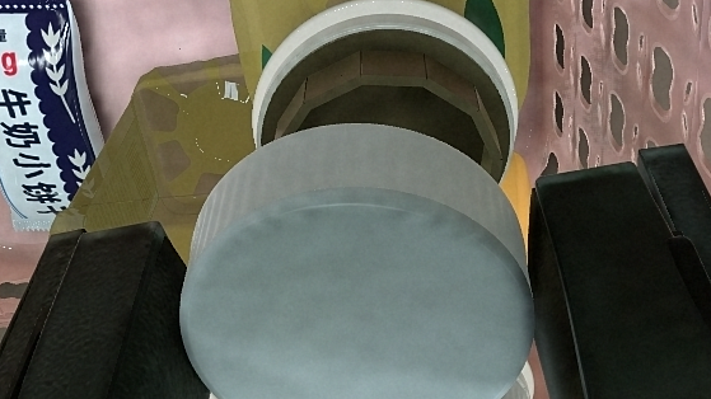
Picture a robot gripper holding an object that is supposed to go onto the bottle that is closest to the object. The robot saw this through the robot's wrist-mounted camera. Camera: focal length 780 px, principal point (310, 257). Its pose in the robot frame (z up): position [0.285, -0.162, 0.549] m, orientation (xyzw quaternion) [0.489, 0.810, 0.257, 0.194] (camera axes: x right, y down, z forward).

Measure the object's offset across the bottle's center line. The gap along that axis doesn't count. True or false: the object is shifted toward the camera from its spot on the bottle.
True
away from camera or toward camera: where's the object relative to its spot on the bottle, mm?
toward camera, 2.4 mm
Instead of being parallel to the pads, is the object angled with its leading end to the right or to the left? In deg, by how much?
left, 1°
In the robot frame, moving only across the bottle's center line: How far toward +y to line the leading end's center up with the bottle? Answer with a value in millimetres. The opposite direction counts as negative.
4.5
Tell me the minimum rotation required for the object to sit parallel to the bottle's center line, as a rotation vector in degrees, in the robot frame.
[1, -1, 0]
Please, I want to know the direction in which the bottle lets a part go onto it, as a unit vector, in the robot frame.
[0.00, 0.00, -1.00]
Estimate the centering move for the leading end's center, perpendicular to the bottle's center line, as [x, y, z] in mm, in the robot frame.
[0.2, 4.5, 0.0]
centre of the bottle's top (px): (385, 180)
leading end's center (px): (355, 267)
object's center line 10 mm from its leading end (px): (354, 325)
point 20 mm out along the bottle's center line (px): (387, 266)
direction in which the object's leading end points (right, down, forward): [0.06, -0.62, 0.78]
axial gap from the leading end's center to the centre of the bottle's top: 23.3 mm
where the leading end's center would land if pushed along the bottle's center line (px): (358, 166)
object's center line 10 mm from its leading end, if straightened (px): (354, 324)
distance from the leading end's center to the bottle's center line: 4.5 mm
